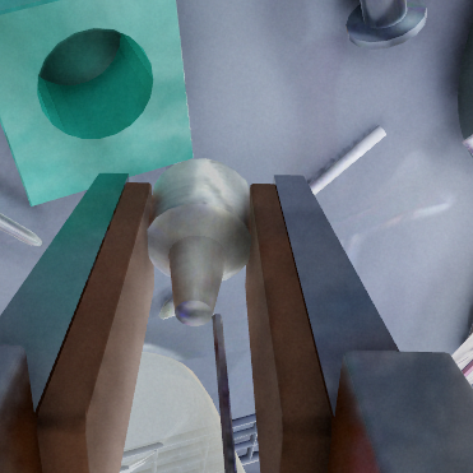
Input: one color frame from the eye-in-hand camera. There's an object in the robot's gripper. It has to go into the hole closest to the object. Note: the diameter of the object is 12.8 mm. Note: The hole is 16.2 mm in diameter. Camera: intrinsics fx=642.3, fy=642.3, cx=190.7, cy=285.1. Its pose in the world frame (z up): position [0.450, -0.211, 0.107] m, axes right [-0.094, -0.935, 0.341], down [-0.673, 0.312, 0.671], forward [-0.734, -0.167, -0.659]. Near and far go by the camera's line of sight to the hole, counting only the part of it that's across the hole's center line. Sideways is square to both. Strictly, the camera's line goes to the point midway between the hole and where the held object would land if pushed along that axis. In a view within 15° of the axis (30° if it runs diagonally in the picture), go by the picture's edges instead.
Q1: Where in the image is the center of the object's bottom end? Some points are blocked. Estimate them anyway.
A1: (201, 200)

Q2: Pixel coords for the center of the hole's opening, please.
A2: (96, 87)

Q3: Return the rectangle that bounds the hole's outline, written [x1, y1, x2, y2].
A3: [37, 28, 153, 138]

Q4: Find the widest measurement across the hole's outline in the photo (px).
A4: 119

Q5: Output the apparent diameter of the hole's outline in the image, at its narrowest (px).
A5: 108

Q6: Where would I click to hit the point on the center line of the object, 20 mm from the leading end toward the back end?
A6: (193, 314)

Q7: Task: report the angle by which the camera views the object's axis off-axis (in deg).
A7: 38

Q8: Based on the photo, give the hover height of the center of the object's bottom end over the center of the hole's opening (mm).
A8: 19

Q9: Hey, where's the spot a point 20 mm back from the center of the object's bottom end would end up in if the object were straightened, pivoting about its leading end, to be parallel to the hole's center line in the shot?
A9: (266, 307)

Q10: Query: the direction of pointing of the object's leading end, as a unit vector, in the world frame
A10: [-0.05, -0.39, -0.92]

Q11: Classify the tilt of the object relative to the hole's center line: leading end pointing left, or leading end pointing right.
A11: right

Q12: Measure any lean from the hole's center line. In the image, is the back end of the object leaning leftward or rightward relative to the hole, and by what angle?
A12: Leftward, 21°

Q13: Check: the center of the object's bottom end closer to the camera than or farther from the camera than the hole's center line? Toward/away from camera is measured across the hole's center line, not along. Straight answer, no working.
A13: farther

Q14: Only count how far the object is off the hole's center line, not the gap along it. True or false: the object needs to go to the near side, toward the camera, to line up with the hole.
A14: True

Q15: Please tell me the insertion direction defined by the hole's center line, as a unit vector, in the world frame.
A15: [0.00, 0.00, -1.00]

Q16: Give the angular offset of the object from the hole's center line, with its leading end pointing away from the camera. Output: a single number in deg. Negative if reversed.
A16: 10

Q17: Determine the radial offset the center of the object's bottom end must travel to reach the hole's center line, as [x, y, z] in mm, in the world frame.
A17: [8.5, 7.5, 0.0]

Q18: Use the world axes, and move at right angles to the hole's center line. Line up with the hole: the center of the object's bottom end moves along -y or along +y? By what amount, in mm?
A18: 7 mm +y
